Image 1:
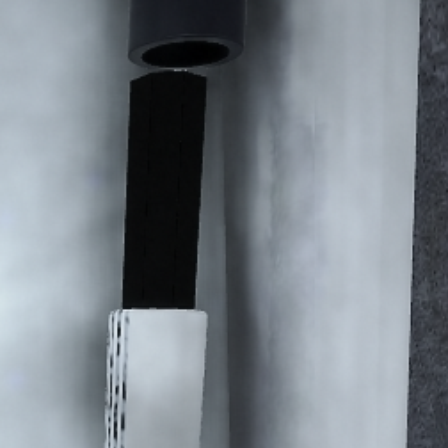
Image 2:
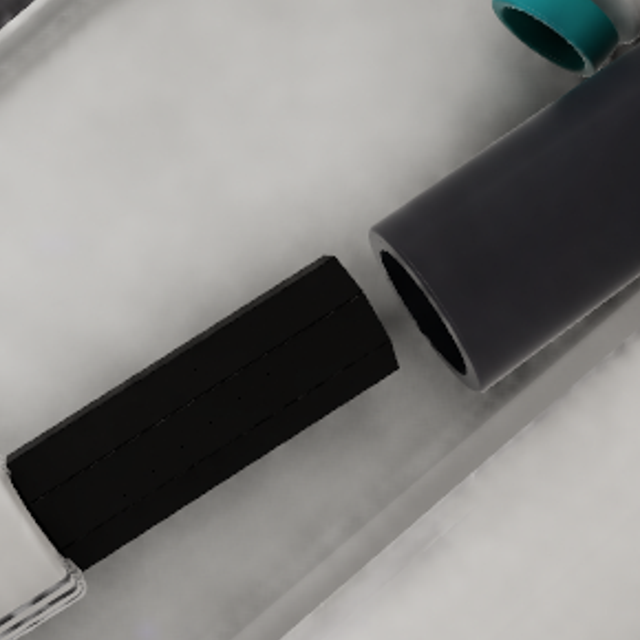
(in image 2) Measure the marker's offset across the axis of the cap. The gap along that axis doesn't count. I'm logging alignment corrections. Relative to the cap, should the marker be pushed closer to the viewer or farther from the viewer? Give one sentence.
It should be pushed farther from the viewer.
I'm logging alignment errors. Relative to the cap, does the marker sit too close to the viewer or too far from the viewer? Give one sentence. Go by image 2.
It sits too close to the viewer.
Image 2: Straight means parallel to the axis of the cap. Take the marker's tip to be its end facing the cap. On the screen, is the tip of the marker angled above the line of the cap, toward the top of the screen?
No
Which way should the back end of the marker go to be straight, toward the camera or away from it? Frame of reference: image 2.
Away from the camera, by 3°.
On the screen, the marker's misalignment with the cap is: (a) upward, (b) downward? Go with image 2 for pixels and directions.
(a) upward
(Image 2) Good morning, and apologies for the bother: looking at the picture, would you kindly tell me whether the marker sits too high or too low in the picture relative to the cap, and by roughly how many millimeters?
Too high, by 3.7 mm
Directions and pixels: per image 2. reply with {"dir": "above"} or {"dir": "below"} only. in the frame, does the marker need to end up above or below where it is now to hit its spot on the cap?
{"dir": "below"}
